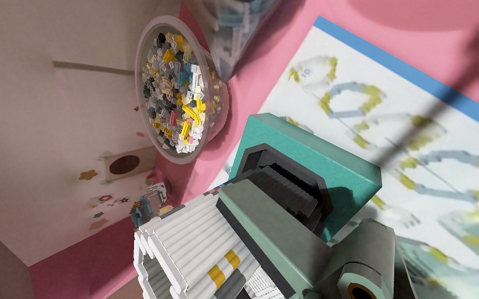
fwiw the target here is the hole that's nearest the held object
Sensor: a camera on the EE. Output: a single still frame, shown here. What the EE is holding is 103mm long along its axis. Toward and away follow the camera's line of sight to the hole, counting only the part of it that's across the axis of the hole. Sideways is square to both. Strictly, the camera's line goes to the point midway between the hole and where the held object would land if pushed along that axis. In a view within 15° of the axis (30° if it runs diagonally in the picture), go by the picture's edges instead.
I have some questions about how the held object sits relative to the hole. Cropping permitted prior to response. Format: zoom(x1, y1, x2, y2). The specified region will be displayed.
zoom(140, 19, 420, 299)
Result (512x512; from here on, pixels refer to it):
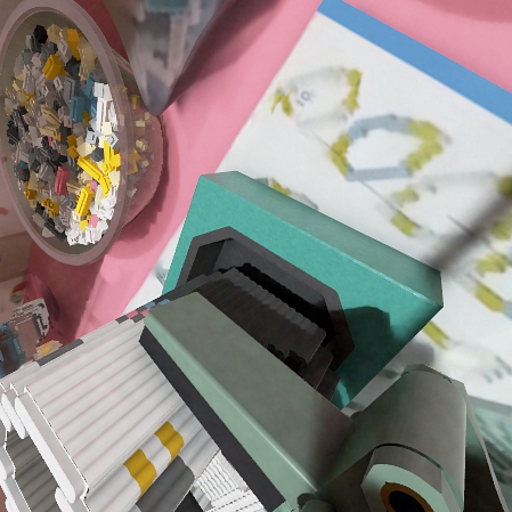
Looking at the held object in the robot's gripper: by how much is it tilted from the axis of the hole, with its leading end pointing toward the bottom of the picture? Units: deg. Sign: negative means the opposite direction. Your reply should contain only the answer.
1
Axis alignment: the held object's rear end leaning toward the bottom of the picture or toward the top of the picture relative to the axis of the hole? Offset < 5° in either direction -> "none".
none
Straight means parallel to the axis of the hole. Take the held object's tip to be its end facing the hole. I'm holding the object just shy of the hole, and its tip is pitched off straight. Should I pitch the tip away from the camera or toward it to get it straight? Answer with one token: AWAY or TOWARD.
TOWARD
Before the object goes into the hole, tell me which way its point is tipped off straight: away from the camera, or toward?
Away
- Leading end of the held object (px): [248, 344]
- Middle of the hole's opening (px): [246, 313]
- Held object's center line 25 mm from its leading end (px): [222, 369]
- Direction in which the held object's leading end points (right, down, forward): [0.62, -0.18, 0.77]
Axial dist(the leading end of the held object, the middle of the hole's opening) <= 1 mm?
No
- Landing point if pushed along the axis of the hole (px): [254, 336]
